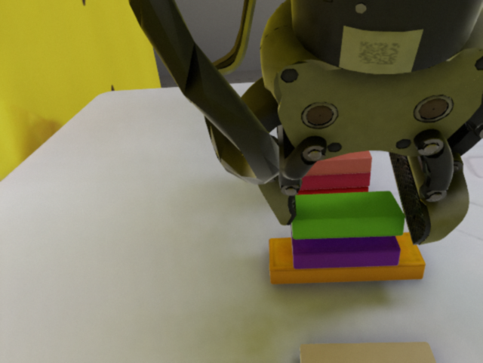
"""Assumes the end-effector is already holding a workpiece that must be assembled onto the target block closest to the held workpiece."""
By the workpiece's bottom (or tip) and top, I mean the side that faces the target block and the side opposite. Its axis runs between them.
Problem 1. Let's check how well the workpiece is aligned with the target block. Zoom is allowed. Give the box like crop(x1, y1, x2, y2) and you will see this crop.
crop(200, 130, 420, 350)
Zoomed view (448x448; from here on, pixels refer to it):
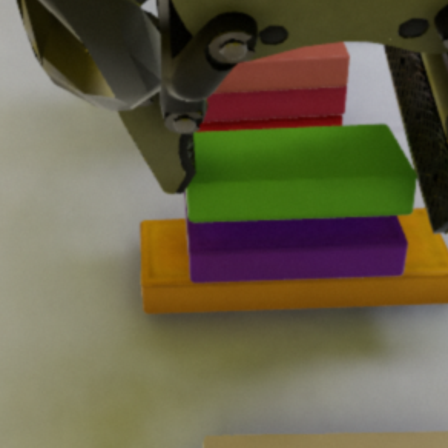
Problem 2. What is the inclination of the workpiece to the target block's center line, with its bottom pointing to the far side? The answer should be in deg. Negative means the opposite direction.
-6
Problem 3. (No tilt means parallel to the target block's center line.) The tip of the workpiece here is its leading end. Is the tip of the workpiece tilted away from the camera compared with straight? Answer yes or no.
no
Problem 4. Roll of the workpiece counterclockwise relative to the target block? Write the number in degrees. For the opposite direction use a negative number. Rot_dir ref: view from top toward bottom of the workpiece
0
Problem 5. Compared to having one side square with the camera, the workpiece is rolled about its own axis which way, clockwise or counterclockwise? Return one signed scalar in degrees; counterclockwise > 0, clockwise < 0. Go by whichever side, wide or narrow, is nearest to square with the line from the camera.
10
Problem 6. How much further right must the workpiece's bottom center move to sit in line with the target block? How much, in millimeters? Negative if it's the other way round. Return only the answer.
0.0
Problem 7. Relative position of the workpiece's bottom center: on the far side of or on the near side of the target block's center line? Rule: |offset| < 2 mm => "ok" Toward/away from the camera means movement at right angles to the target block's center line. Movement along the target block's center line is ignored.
ok
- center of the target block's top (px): (289, 212)
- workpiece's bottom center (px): (290, 191)
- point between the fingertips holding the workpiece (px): (291, 174)
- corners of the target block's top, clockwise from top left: (182, 185), (383, 176), (411, 243), (188, 252)
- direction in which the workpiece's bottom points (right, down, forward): [0.08, 0.90, 0.44]
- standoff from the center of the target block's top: 8.2 mm
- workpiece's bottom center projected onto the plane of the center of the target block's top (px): (289, 213)
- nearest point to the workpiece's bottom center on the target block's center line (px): (290, 190)
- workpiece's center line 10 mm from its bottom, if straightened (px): (292, 162)
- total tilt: 6 degrees
